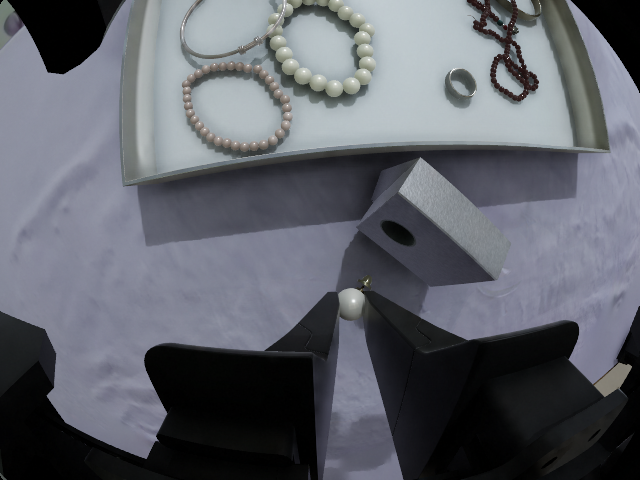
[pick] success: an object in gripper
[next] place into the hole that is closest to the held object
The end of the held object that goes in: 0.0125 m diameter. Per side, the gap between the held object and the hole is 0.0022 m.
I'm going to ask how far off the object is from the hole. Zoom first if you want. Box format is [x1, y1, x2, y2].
[290, 190, 440, 340]
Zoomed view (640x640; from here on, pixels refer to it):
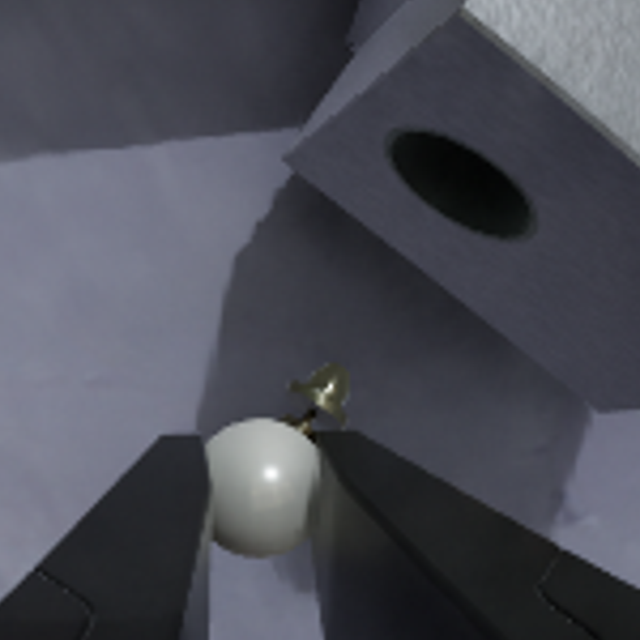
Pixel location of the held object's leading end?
(342, 367)
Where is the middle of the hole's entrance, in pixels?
(459, 186)
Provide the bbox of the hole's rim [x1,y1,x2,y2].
[390, 132, 531, 237]
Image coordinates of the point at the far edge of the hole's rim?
(442, 213)
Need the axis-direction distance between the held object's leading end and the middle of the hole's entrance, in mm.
23.8
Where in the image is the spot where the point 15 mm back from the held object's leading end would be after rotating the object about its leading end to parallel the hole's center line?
(253, 497)
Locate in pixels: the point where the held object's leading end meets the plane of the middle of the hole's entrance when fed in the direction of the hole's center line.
(465, 176)
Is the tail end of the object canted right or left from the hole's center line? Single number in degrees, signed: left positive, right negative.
0
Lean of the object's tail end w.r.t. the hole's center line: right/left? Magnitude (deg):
0 degrees
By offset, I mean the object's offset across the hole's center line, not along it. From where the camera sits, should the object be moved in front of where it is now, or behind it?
behind
